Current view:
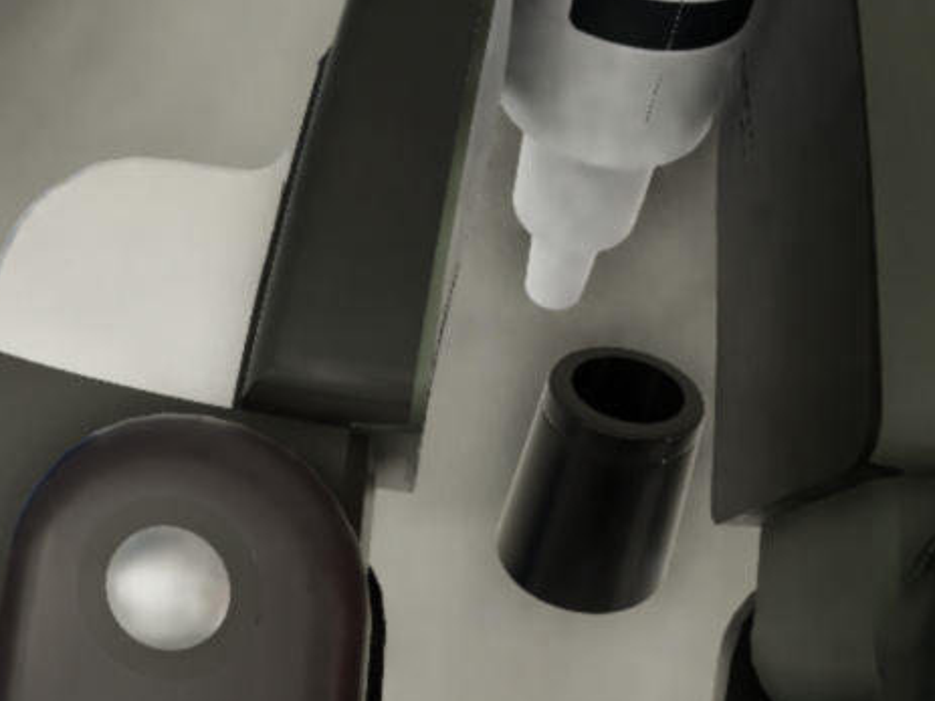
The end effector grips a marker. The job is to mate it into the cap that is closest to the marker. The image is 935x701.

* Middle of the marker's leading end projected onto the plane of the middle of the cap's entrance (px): (537, 360)
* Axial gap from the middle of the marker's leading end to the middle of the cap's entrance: 7.6 mm
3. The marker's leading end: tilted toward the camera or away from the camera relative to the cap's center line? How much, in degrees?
21.8 degrees away
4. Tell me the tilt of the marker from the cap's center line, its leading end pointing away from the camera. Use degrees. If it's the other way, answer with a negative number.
+21.8
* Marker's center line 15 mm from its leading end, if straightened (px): (584, 145)
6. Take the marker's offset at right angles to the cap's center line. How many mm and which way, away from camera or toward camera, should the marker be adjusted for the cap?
1.1 mm toward the camera.
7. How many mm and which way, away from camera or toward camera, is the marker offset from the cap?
1.1 mm away from the camera.
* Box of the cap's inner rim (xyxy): [572, 356, 684, 423]
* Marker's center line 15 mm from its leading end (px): (581, 180)
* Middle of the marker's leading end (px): (551, 293)
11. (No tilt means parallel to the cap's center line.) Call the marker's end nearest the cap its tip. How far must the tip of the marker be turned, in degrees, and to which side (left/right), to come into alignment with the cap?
2.7 degrees, right
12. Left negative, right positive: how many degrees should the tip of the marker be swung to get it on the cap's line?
2.7°
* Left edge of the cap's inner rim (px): (571, 375)
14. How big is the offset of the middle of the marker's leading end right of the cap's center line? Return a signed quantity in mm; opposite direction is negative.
-9.1
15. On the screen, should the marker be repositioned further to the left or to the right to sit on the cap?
It should be repositioned further to the right.
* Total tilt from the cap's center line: 21.9 degrees
